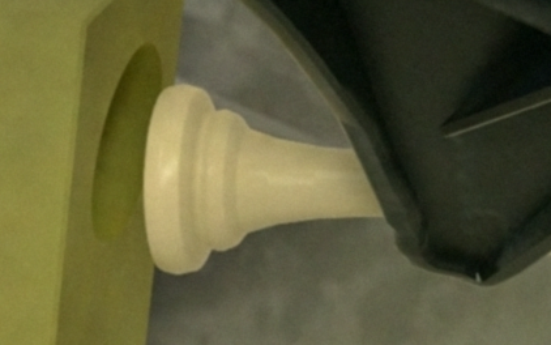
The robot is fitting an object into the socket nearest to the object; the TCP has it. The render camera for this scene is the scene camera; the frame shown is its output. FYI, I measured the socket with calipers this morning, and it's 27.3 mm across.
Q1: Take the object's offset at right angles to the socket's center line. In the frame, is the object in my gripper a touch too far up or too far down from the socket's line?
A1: down
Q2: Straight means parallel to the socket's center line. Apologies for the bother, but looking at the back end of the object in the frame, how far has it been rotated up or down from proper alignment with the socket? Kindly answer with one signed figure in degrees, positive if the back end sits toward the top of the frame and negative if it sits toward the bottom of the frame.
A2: +11°
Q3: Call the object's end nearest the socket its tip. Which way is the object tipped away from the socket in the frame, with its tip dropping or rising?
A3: dropping
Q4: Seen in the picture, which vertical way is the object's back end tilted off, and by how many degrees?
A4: Up, 11°
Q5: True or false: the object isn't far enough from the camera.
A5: True
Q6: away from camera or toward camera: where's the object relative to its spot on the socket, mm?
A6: toward camera, 1 mm
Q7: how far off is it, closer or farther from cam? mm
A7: closer, 1 mm
